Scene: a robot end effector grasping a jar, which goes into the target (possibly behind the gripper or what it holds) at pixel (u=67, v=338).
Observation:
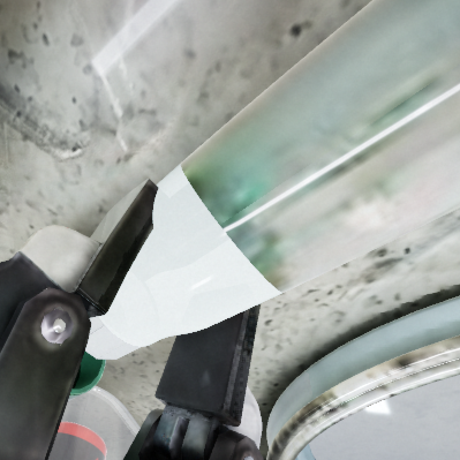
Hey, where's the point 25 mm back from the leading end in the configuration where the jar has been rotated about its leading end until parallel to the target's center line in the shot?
(145, 277)

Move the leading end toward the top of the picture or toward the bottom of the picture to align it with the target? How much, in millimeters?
1.9 mm down

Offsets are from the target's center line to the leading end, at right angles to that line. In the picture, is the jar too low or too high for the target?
It's too high in the picture.

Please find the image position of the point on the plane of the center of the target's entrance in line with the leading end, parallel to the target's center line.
(70, 331)

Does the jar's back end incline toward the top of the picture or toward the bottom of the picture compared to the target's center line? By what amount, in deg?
1 degree down

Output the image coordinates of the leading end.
(97, 312)

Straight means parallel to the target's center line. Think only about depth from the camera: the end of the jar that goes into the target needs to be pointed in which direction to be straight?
Toward the camera

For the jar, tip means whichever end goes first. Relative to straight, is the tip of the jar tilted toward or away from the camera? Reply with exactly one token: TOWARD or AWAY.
AWAY

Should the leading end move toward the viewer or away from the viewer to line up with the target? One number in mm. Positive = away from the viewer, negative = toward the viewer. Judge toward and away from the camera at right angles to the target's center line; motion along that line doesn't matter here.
-3.7

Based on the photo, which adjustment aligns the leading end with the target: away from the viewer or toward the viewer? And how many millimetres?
3.7 mm toward

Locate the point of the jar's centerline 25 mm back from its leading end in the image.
(145, 279)

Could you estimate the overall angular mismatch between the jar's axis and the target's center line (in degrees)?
2
